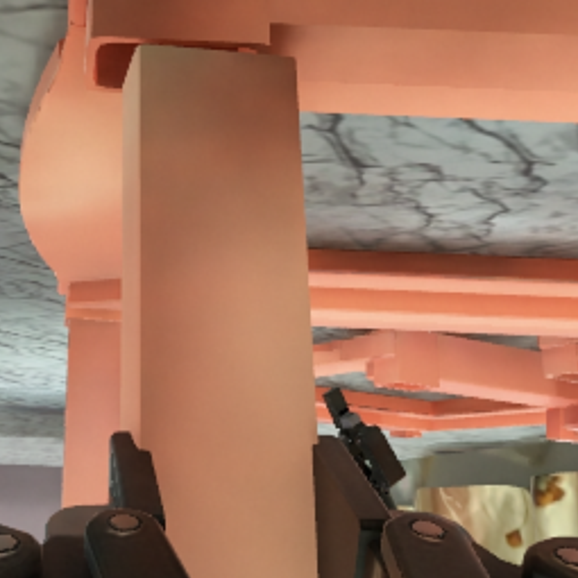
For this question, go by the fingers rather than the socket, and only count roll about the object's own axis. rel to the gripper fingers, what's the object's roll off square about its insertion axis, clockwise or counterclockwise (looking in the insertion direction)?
clockwise
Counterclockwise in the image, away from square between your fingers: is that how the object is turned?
No
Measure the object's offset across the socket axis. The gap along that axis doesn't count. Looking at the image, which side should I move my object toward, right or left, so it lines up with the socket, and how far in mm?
Left, 8 mm
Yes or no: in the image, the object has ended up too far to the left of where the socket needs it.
No
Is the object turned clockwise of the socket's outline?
Yes.
